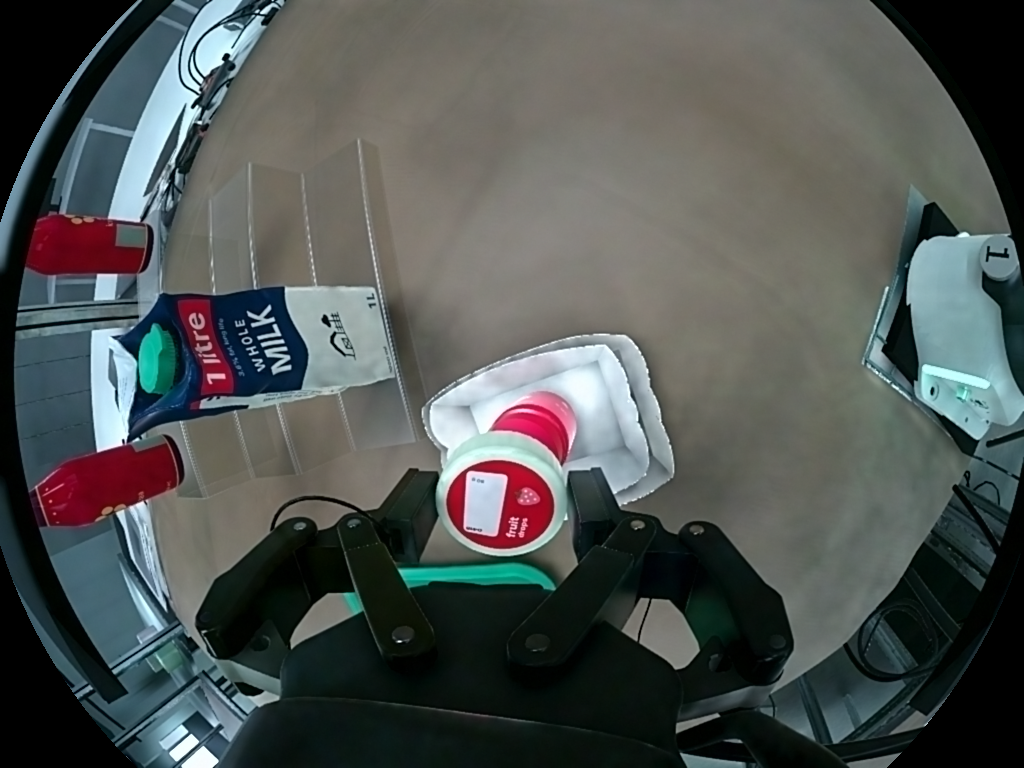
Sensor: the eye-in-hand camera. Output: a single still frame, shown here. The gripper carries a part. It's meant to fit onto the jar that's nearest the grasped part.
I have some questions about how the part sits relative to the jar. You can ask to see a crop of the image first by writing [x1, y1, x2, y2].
[420, 370, 620, 570]
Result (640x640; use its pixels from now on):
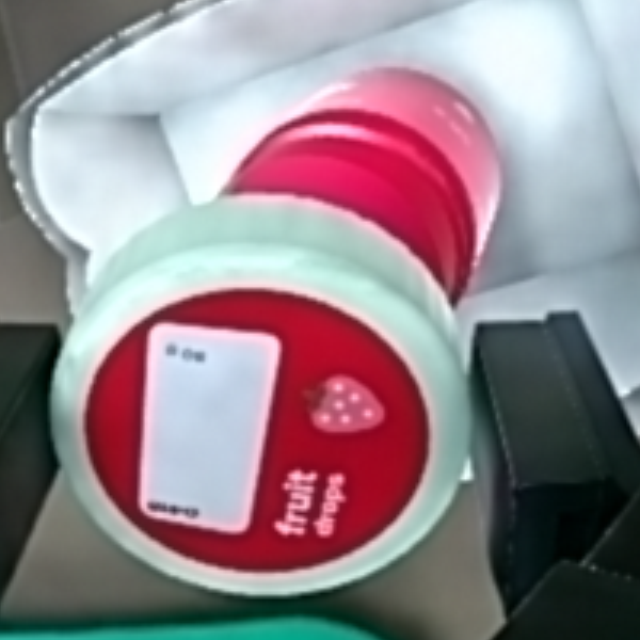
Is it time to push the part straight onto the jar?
No. Tilt the part's back end 12° to the left and 6° toward the top of the picture, pivoting on its leading end. Shift the part 5.0 mm to the left and 3.8 mm toward the bottom of the picture. Then guide it straight on.
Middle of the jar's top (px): (313, 282)
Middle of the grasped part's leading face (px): (266, 373)
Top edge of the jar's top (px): (313, 154)
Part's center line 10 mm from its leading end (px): (261, 410)
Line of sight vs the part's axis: 31°
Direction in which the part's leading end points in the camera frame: [0.04, -0.25, 0.97]
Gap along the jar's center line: 48.0 mm
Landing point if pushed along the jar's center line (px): (340, 264)
